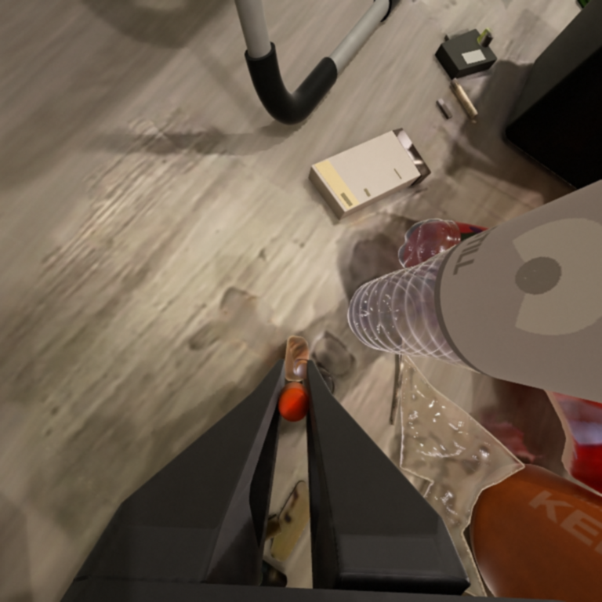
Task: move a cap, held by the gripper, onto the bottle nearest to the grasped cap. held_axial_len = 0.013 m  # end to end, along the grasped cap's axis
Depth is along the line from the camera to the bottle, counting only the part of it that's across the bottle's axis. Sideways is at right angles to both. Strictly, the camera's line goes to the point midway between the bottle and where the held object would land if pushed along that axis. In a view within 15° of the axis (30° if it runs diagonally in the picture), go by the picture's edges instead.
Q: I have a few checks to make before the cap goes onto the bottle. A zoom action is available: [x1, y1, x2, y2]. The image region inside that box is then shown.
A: [230, 310, 330, 410]
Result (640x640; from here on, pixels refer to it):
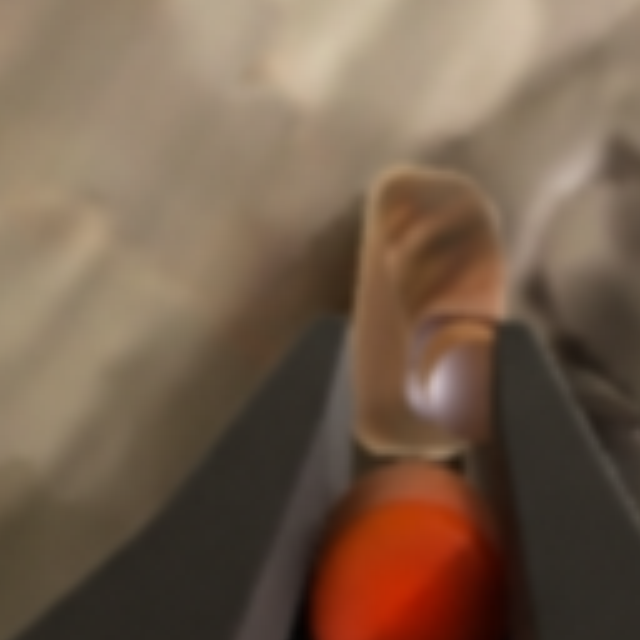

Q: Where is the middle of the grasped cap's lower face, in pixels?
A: (411, 553)

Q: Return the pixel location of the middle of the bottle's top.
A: (478, 390)

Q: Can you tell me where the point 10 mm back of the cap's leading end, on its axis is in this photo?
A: (409, 595)

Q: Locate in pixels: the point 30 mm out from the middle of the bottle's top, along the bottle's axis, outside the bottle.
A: (549, 489)

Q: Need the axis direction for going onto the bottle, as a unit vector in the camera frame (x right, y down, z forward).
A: [-0.15, 0.11, 0.98]

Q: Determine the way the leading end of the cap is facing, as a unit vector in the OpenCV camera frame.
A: [-0.02, 0.21, 0.98]

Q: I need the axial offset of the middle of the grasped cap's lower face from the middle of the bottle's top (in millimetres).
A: 28.3 mm

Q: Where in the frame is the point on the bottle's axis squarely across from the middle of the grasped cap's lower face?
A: (544, 482)

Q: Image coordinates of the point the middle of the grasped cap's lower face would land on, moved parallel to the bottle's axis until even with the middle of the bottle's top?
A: (376, 443)

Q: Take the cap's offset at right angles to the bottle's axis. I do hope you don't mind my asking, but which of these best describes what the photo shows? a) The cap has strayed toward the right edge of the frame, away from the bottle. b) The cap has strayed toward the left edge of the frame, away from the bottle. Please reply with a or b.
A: b

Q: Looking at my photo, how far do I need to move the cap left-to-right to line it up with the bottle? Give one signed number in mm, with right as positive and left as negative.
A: +10.4 mm

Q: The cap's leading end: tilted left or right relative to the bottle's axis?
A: right

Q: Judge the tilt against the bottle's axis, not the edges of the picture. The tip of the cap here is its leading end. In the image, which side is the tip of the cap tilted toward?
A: Right

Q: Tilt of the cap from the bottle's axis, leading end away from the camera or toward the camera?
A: away

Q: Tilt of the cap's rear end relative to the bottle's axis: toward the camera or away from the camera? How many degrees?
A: toward, 8°

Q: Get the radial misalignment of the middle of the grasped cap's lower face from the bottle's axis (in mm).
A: 10.4 mm
